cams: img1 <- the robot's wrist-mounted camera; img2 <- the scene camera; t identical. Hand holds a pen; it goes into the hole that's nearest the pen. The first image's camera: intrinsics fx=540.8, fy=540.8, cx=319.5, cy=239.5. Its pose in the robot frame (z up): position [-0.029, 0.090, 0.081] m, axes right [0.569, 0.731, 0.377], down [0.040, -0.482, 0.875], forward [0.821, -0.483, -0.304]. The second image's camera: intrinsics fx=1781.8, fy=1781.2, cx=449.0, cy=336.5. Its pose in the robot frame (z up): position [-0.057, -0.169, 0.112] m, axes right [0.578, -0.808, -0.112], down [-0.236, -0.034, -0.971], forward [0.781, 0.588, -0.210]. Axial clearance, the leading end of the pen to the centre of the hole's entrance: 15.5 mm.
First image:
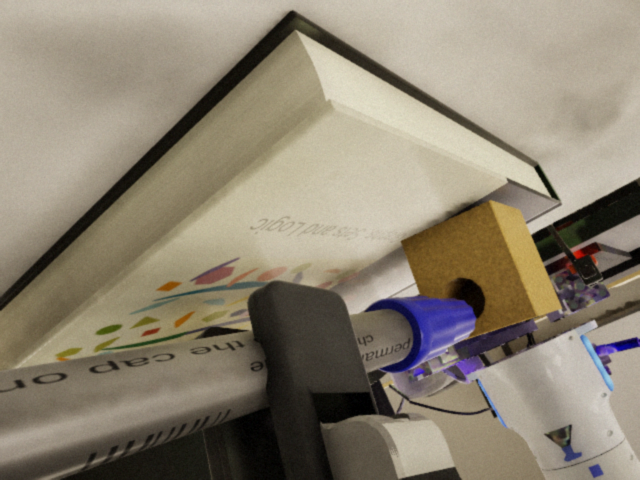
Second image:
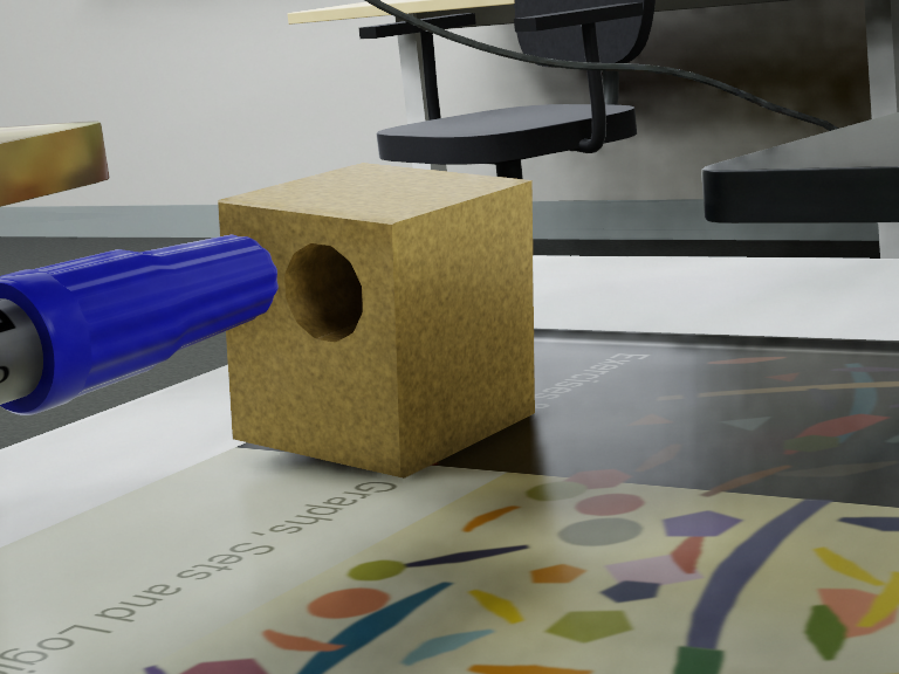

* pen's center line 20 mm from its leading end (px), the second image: (161, 301)
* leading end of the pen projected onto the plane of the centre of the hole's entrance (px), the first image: (473, 315)

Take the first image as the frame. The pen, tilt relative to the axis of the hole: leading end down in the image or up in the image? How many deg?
0.6 degrees up
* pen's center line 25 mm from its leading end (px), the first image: (427, 326)

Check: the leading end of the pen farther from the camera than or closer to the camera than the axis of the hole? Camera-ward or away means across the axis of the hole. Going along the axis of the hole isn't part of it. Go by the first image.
closer

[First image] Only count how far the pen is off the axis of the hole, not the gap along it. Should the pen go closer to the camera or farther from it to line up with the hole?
Farther
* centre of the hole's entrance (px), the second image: (323, 293)
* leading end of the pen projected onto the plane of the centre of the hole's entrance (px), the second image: (312, 255)
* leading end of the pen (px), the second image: (250, 274)
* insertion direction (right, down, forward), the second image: [0.58, -0.24, 0.78]
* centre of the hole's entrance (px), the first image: (462, 300)
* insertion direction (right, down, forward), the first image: [0.57, 0.04, 0.82]
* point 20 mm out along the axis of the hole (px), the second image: (242, 320)

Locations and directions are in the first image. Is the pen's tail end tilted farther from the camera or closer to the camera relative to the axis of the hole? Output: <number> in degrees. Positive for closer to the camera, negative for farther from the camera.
-0.2
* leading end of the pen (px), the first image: (457, 318)
